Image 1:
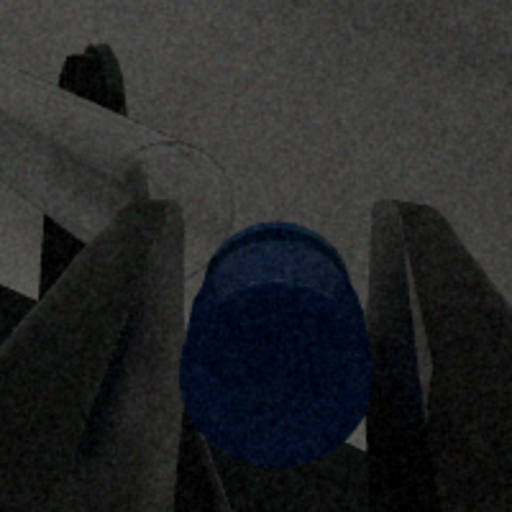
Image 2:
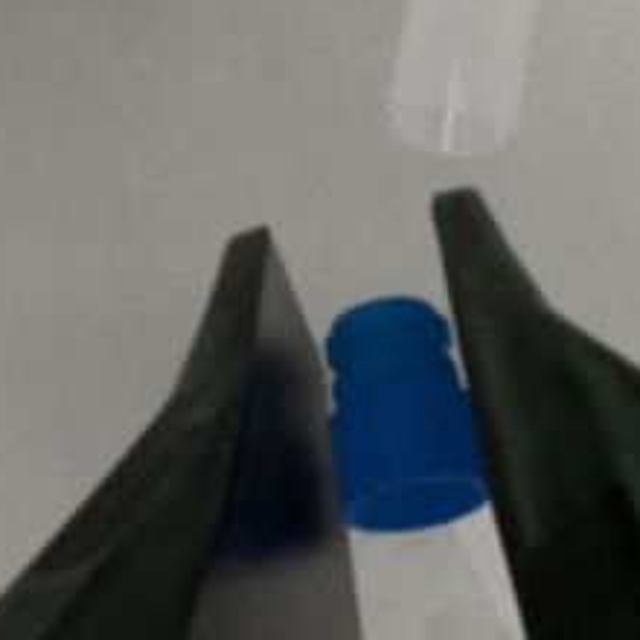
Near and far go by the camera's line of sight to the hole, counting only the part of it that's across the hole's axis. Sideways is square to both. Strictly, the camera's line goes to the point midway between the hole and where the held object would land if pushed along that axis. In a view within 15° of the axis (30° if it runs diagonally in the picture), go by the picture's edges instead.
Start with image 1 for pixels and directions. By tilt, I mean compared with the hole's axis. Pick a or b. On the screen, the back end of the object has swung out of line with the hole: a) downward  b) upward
a

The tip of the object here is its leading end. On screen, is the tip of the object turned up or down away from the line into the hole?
up

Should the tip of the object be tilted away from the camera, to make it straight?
No

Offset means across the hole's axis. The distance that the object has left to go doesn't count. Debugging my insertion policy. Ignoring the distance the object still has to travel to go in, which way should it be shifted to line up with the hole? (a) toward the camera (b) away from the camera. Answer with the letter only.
a

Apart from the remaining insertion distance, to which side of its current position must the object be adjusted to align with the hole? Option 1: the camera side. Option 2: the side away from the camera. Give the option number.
1

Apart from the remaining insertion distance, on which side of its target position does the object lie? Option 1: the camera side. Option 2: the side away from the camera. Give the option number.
2
